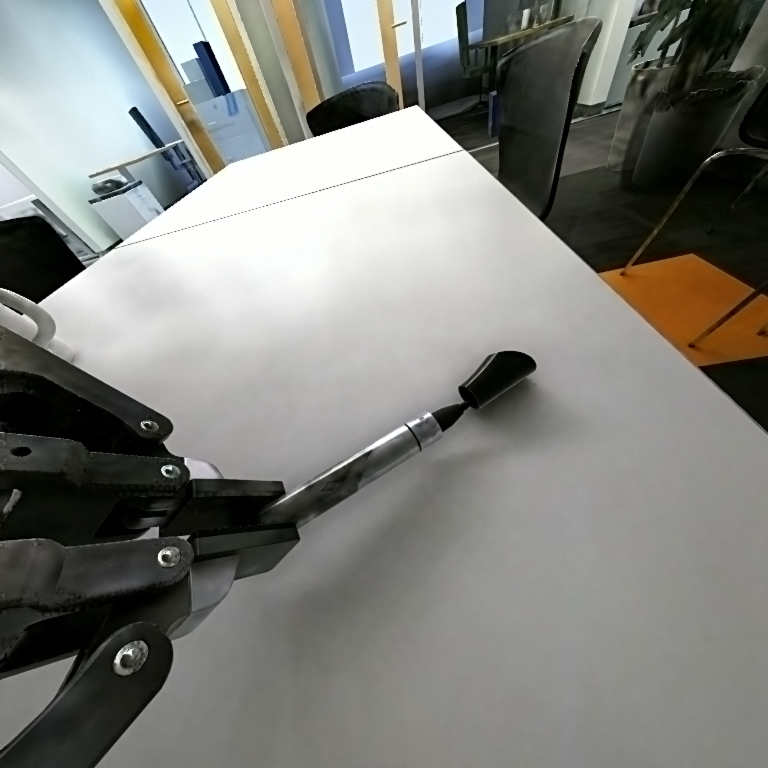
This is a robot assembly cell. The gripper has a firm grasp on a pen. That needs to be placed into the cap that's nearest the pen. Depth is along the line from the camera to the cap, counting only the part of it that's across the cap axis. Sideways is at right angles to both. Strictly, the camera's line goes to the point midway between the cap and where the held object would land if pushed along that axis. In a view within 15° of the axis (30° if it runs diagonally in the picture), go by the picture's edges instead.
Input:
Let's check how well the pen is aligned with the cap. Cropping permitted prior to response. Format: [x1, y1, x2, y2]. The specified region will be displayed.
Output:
[430, 350, 530, 450]
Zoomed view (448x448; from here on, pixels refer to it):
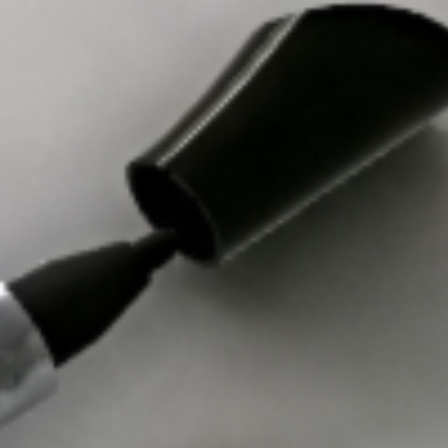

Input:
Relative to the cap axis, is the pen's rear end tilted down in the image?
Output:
no

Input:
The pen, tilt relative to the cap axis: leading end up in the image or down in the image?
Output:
down

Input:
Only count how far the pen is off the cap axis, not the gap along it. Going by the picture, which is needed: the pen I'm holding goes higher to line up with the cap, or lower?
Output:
higher

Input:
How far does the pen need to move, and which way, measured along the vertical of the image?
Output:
2 mm toward the top

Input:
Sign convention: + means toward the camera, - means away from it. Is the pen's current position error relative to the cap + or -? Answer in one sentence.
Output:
The error is +.

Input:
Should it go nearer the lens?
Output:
No

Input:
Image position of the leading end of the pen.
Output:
(179, 235)

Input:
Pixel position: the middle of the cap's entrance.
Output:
(173, 213)

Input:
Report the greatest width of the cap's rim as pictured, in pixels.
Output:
118 px

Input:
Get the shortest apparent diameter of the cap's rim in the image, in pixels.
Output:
47 px

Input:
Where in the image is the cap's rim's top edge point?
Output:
(136, 168)

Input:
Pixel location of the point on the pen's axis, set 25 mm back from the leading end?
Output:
(3, 342)

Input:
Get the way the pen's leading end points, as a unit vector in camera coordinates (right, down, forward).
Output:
[0.86, -0.45, 0.25]

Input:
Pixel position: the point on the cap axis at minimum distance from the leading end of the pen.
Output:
(156, 225)

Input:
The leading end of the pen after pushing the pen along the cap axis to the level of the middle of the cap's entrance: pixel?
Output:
(196, 222)

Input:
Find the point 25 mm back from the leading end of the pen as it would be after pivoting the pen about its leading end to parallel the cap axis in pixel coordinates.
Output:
(10, 361)
